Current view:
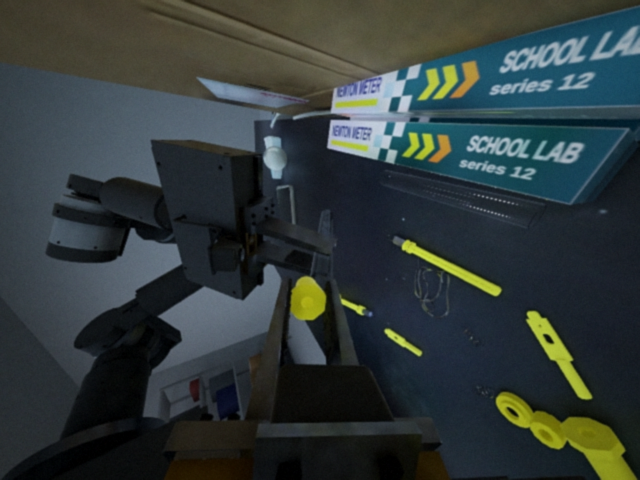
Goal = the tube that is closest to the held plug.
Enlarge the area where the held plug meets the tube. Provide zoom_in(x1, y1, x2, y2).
zoom_in(260, 250, 360, 350)
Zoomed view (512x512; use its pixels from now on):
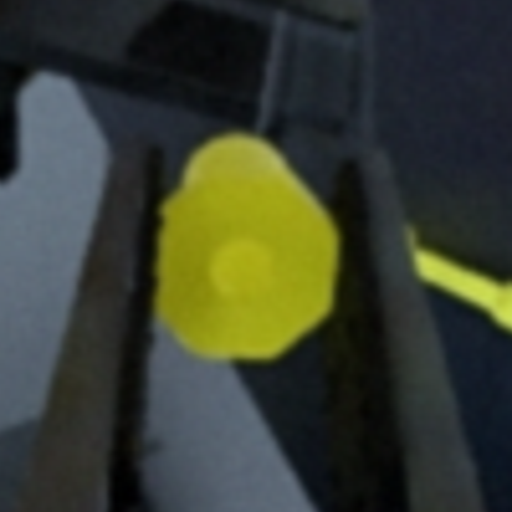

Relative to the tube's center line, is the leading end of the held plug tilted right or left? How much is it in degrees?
7° left

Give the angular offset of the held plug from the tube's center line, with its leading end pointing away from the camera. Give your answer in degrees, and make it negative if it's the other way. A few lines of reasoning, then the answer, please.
Leading end at [236, 185]
20 mm back along its center line: [240, 241]
If it were straight, that would be at [217, 288]
The difference has a component of 40.7 px toward the camera
At about 5.38 px/mm, that's 40.7 / 5.38 = 7.6 mm
Its tail end leans asin(7.6 / 20) = 22° that way, so its leading end points away from the camera
Answer: 22

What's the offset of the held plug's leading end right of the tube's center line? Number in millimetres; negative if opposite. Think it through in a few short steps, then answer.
Leading end at [236, 185], tube at [312, 163]
Gap along the axis ≈ 6.0 mm
Pushed straight in, it lands at [241, 158]
Its miss has a component of 71.4 px left
Scale that way ≈ 6.39 px/mm
Offset = 71.4 / 6.39 = 11.2 mm
Answer: -11.2
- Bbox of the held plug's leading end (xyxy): [182, 134, 288, 235]
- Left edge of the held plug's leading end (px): [183, 180]
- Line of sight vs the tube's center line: 41°
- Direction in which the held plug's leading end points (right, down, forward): [-0.10, -0.13, 0.99]
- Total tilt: 23°
